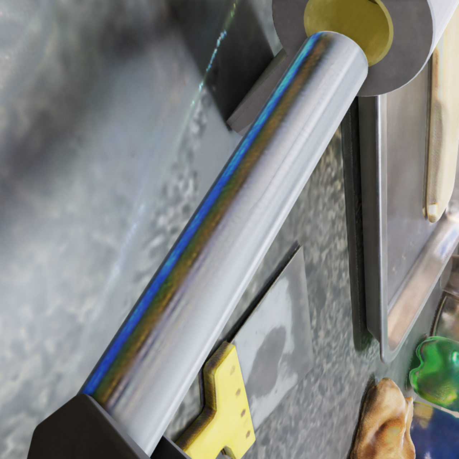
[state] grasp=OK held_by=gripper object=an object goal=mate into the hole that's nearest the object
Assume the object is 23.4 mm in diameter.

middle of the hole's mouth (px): [346, 28]
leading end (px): [335, 59]
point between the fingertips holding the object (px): [96, 423]
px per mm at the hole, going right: 3.0
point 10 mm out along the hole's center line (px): [334, 47]
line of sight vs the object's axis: 49°
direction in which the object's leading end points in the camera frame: [0.50, -0.81, 0.31]
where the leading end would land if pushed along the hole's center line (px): [347, 41]
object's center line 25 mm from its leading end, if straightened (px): [301, 110]
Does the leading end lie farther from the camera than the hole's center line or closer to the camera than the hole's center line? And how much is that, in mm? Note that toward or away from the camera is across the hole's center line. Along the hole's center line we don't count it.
3.8 mm farther
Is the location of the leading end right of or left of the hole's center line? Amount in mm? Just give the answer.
2.5 mm right
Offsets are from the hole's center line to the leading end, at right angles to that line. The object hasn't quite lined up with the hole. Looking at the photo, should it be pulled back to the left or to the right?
It should be pulled back to the left.
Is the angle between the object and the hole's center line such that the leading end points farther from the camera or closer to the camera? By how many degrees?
6° closer
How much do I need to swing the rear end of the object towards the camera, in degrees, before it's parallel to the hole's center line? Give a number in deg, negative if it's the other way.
+6
